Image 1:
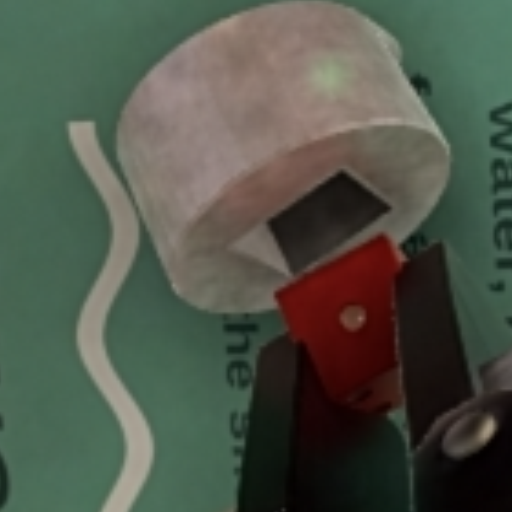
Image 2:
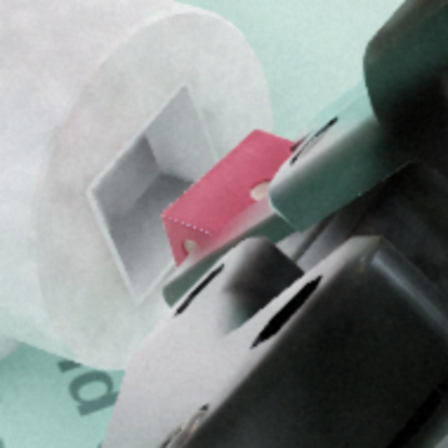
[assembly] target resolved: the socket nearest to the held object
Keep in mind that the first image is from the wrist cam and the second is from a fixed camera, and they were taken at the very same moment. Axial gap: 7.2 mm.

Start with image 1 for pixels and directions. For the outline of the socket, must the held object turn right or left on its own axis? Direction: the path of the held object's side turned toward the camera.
Left
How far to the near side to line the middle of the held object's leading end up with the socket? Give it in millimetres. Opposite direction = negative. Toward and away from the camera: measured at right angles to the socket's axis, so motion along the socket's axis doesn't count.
2.1
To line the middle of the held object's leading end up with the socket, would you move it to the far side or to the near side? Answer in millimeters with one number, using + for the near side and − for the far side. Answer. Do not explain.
2.1
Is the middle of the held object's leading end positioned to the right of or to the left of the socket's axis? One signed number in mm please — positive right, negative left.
0.3
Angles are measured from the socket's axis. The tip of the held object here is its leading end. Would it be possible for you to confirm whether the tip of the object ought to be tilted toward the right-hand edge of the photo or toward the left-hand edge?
It ought to be tilted toward the left-hand edge.
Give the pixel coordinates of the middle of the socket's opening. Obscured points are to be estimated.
(315, 226)
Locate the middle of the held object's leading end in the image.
(347, 280)
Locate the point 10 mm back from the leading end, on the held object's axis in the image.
(381, 352)
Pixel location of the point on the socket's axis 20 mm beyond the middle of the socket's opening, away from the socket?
(392, 366)
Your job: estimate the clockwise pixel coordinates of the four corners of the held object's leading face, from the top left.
(270, 291), (383, 229), (418, 269), (316, 325)
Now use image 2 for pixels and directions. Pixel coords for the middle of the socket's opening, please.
(161, 192)
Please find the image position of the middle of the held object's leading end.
(223, 226)
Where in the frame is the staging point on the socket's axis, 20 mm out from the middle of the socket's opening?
(324, 244)
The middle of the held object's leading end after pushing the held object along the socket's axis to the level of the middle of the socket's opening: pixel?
(166, 207)
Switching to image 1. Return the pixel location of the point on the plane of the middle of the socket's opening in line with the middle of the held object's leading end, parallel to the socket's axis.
(322, 232)
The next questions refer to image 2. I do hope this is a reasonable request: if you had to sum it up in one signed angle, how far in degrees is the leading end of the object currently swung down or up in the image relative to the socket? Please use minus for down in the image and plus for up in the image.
+2°
